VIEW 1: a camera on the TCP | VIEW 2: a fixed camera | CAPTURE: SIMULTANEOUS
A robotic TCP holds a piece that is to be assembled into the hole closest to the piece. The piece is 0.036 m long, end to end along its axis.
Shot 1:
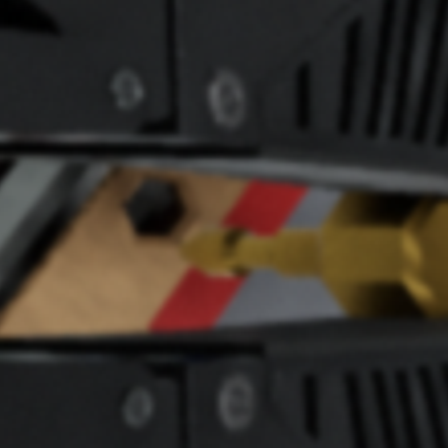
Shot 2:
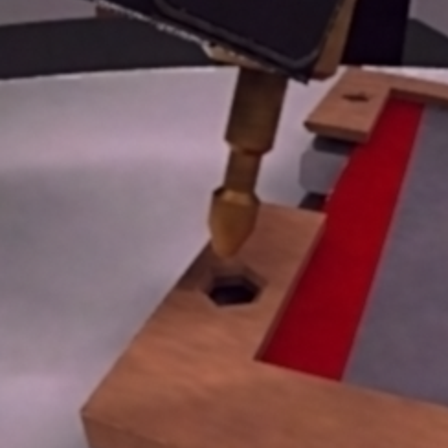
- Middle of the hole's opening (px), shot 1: [161, 210]
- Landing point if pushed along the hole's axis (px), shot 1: [144, 237]
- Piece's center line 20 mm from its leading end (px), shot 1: [330, 253]
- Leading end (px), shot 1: [185, 250]
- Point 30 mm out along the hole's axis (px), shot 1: [329, 263]
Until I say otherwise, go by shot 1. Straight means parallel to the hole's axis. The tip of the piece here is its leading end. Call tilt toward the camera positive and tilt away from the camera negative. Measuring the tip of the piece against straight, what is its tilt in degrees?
+10°
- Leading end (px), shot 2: [224, 254]
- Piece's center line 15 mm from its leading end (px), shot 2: [249, 138]
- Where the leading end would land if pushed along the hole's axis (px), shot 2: [224, 301]
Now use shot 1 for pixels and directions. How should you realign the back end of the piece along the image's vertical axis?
Tilt it down
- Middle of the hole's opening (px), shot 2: [232, 284]
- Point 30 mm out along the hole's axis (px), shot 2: [237, 71]
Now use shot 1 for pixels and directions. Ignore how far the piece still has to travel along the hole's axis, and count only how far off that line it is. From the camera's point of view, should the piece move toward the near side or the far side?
Toward the far side.
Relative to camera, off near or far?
Near
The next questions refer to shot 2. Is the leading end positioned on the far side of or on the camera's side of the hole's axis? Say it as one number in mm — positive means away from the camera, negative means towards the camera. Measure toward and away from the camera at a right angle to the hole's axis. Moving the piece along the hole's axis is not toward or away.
-3.8
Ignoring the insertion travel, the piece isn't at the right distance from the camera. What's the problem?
It's too close to the camera.
